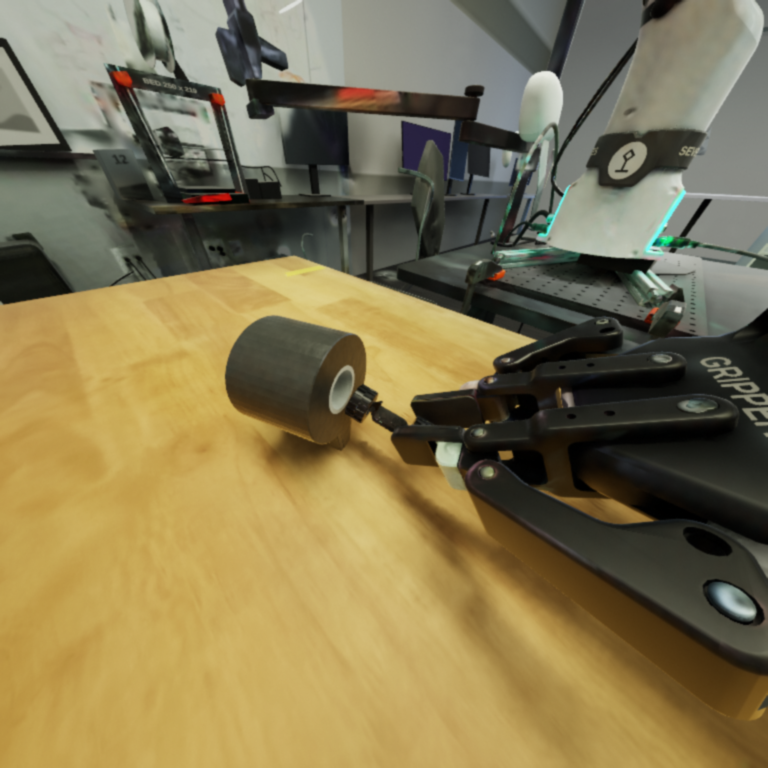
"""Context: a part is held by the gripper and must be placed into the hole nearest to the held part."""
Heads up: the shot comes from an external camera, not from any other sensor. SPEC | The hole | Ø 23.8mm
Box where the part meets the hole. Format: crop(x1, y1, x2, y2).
crop(330, 330, 450, 450)
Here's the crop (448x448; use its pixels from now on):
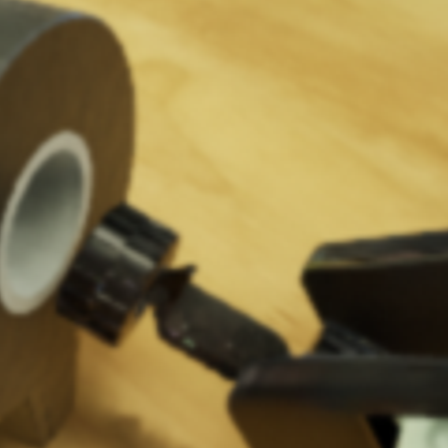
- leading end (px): (88, 256)
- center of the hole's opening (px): (47, 223)
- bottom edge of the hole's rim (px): (23, 297)
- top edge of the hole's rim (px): (71, 150)
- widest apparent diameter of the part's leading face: 131 px
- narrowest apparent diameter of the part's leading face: 26 px
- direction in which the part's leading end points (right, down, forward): [-0.87, -0.49, 0.12]
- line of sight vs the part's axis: 78.6°
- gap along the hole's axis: 6 mm
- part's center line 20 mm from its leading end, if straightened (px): (205, 293)
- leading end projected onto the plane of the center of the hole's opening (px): (55, 246)

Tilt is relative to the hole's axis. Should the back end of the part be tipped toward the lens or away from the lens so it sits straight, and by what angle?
Toward the lens, 9.4°

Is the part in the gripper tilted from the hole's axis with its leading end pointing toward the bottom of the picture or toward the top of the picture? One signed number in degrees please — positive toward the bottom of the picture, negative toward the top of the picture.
-12.2

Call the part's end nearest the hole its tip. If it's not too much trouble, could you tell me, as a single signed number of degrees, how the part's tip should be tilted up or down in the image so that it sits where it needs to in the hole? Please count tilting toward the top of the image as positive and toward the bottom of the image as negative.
-12.2°

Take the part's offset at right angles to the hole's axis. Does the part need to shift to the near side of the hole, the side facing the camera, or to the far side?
near

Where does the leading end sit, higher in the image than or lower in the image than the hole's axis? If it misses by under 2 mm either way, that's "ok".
lower

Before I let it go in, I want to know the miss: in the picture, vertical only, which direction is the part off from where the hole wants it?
Down
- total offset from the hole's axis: 7 mm
